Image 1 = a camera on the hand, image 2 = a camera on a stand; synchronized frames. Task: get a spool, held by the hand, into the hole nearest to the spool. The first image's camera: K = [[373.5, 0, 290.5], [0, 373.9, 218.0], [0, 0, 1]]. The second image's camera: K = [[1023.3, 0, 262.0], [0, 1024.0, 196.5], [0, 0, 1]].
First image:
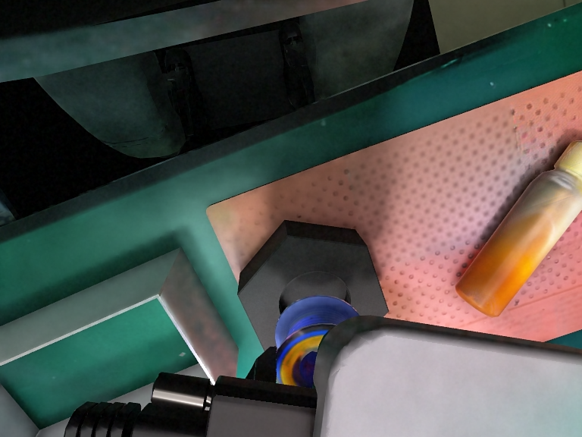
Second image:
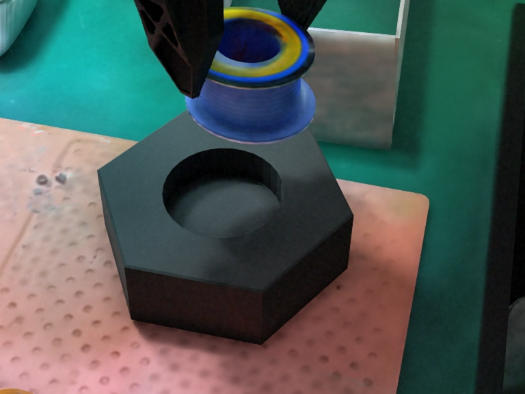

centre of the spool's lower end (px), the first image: [319, 334]
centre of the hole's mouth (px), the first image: [315, 303]
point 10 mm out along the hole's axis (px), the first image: [317, 312]
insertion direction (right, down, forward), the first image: [-0.08, -0.30, 0.95]
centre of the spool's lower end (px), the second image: [250, 102]
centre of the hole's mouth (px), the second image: [223, 191]
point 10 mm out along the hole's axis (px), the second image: [222, 171]
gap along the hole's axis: 43.8 mm
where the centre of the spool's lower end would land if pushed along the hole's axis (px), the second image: [249, 194]
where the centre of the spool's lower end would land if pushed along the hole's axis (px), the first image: [308, 290]

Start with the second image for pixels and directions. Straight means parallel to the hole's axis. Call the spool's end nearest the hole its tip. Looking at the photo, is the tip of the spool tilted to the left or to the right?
To the left.

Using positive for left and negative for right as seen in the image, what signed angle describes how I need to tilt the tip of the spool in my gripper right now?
-4°

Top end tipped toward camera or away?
away

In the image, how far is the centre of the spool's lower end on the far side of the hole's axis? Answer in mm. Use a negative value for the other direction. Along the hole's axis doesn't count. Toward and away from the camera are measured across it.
-1.6

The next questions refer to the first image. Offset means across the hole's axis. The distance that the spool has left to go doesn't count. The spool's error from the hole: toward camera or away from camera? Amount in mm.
Toward camera, 9.5 mm.
